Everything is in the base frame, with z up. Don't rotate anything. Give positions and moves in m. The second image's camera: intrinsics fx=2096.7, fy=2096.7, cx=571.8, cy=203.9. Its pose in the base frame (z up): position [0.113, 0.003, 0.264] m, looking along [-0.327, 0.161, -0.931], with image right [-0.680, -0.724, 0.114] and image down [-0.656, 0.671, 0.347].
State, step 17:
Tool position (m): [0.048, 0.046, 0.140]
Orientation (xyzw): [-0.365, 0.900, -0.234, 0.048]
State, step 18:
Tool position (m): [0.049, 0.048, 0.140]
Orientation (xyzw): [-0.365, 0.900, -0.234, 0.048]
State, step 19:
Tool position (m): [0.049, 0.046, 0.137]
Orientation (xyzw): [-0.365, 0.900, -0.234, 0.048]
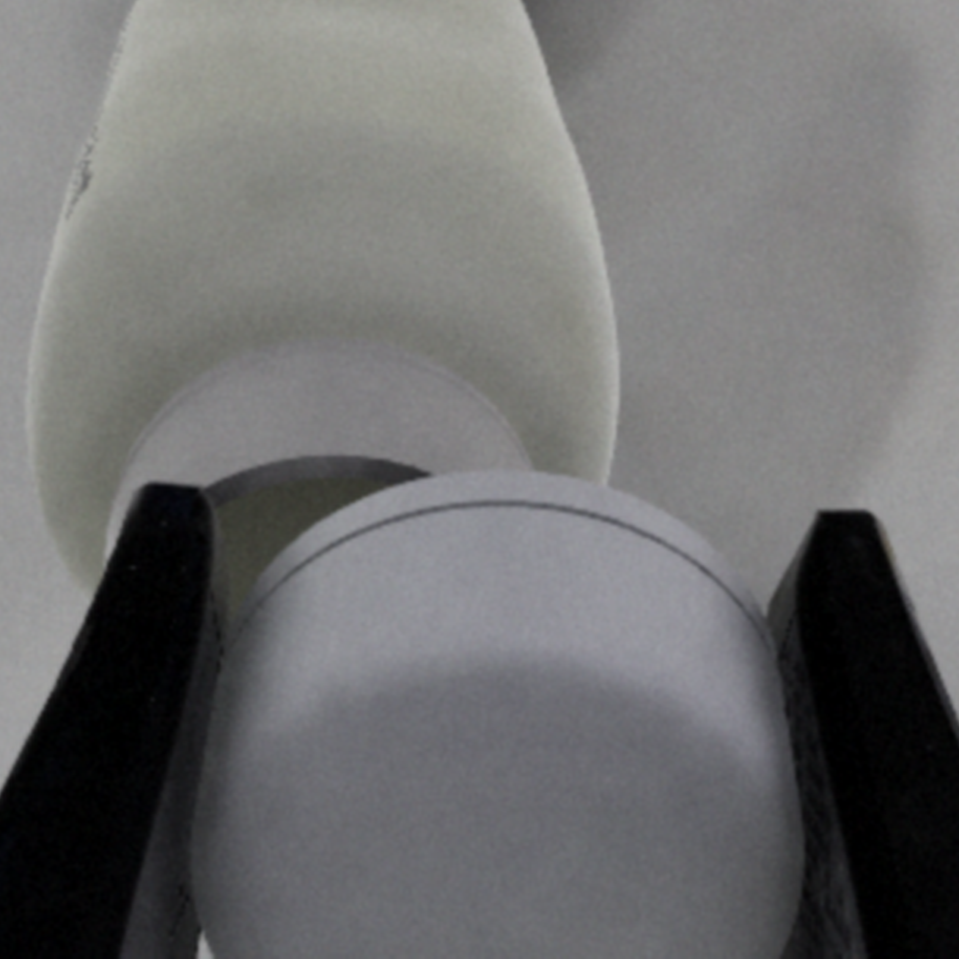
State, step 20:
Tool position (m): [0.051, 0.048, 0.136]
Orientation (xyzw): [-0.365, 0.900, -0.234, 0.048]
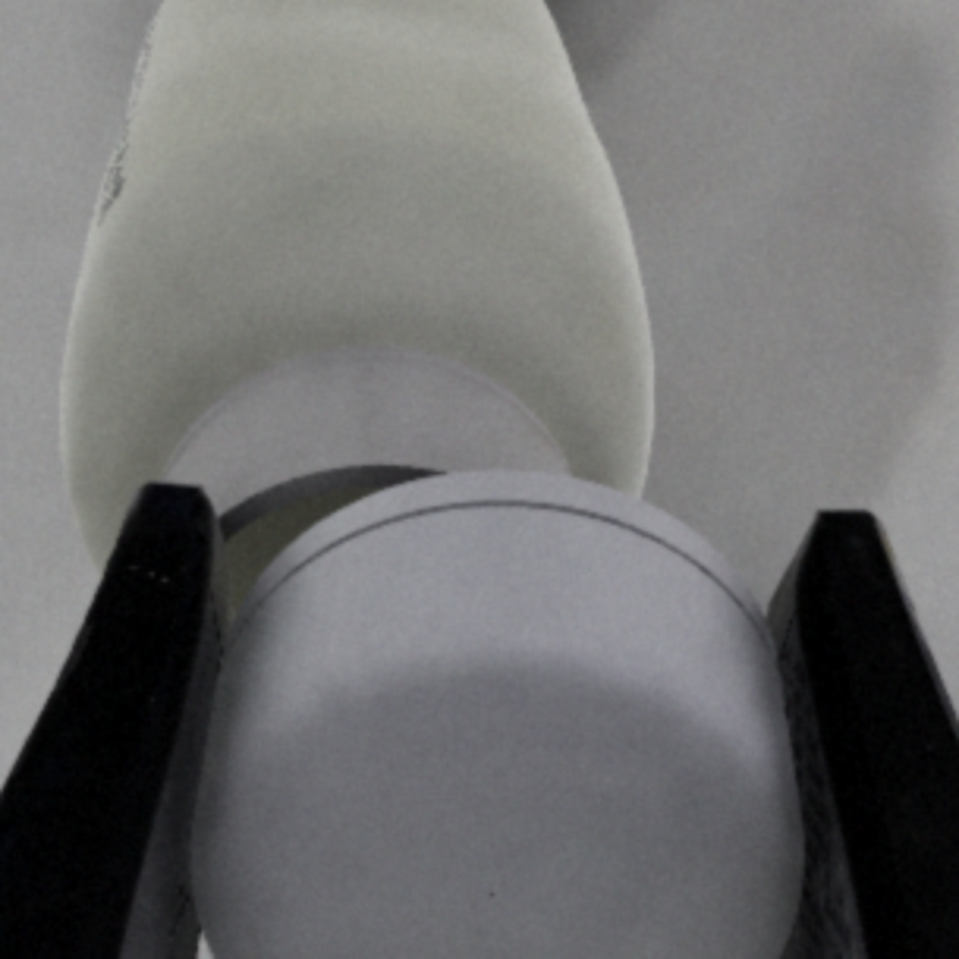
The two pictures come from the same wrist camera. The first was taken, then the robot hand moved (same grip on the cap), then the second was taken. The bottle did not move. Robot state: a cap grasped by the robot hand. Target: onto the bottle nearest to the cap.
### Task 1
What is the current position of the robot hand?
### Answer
[0.051, 0.048, 0.136]

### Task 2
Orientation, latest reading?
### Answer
[-0.365, 0.900, -0.234, 0.048]

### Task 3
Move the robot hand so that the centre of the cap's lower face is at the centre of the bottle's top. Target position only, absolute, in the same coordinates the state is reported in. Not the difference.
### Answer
[0.057, 0.054, 0.131]

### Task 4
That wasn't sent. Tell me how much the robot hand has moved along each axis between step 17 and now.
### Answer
[0.003, 0.002, -0.004]
